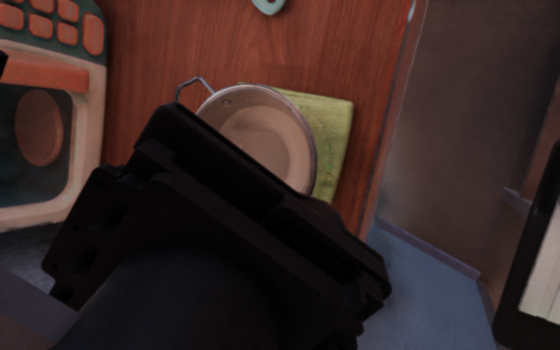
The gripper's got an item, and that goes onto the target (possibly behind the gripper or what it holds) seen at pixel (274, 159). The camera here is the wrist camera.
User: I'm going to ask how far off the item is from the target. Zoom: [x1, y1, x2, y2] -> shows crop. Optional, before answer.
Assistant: [160, 60, 440, 340]
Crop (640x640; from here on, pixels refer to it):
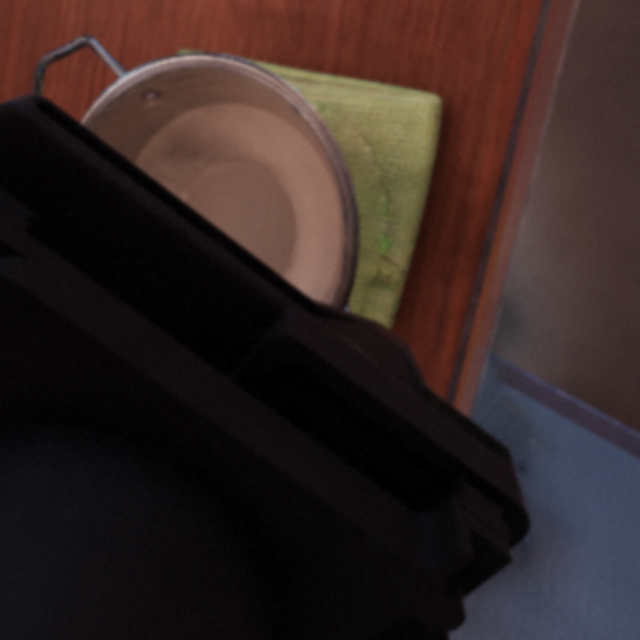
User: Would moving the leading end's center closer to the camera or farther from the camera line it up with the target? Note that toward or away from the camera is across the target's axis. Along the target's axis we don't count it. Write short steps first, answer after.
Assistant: Leading end at (238, 226), target at (261, 226)
Gap along the axis ≈ 30.0 mm
Pushed straight on, it lands at (278, 223)
Its miss has a component of 17.2 px closer to the camera
Scale that way ≈ 2.54 px/mm
Offset = 17.2 / 2.54 = 6.8 mm
=> Farther
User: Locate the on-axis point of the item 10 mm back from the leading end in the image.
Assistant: (222, 228)
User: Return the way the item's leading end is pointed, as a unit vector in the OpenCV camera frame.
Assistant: [0.42, -0.09, 0.90]
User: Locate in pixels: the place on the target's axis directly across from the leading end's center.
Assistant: (219, 230)
